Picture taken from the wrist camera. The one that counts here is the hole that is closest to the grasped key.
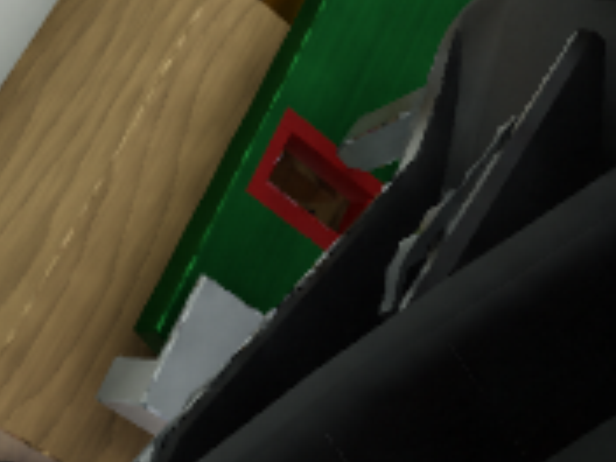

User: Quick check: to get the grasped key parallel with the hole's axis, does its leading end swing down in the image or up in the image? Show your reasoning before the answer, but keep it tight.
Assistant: Leading end at [371, 183]
10 mm back along its center line: [422, 160]
If it were straight, that would be at [426, 182]
The difference has a component of 22.4 px up in the image
At about 8.46 px/mm, that's 22.4 / 8.46 = 2.6 mm
Its tail end leans asin(2.6 / 10) = 15° that way, so its leading end points down in the image
Answer: up
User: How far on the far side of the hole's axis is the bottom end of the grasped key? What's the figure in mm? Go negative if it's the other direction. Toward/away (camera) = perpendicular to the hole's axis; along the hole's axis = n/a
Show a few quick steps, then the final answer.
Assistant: Leading end at [371, 183], hole at [322, 191]
Gap along the axis ≈ 12.7 mm
Pushed straight in, it lands at [306, 184]
Its miss has a component of 17.3 px towards the camera
Scale that way ≈ 5.71 px/mm
Offset = 17.3 / 5.71 = 3.0 mm
Answer: -3.0
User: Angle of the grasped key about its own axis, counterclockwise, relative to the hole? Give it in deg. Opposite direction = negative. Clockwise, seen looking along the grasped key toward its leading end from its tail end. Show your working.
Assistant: Across its leading end, its midline runs from [336, 144] to [406, 222]
Matched to the hole, that would run from [330, 156] to [412, 209]
So it's rolled about 16° clockwise
Answer: -16
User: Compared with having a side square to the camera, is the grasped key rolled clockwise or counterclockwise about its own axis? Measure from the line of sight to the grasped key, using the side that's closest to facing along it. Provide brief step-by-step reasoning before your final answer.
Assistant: Across its leading end, its midline runs from [336, 144] to [406, 222]
Square to the camera, that would run from [353, 129] to [390, 237]
So it's rolled about 28° counterclockwise
Answer: counterclockwise
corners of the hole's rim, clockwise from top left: [292, 135], [372, 200], [353, 245], [269, 181]
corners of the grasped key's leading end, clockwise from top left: [342, 134], [412, 212], [400, 232], [329, 153]
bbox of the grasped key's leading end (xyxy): [329, 134, 412, 232]
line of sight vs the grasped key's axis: 42°
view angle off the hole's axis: 41°
